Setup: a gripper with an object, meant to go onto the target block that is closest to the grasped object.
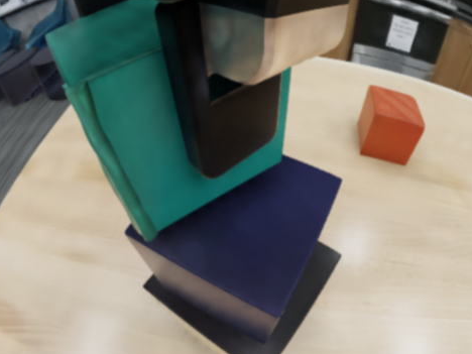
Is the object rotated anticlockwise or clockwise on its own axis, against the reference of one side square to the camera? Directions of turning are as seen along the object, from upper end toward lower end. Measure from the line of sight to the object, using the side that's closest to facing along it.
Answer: anticlockwise
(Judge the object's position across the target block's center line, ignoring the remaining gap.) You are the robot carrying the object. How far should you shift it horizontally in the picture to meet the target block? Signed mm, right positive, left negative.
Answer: +15.4 mm
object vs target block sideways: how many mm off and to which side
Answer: 15.4 mm, left
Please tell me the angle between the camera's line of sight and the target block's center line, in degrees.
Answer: 36
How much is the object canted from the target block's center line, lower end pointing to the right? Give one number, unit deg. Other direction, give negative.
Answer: 0
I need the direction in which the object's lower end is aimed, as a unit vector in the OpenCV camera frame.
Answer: [0.08, 0.52, 0.85]
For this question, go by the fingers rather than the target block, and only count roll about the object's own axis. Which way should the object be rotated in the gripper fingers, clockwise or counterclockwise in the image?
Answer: Counterclockwise
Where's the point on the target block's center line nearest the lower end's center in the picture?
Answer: (238, 189)
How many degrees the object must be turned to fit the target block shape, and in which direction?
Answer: 25° counterclockwise
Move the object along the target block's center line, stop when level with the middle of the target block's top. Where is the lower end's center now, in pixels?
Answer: (182, 166)
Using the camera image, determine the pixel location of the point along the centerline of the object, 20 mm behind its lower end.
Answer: (166, 101)
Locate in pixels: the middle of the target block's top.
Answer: (239, 202)
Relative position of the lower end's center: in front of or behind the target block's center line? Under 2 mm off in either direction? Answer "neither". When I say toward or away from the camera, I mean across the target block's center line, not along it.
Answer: behind
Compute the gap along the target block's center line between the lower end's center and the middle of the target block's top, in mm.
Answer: 5.9
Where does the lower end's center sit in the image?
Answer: (179, 153)
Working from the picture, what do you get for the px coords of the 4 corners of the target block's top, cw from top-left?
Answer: (211, 127), (344, 177), (279, 320), (121, 232)
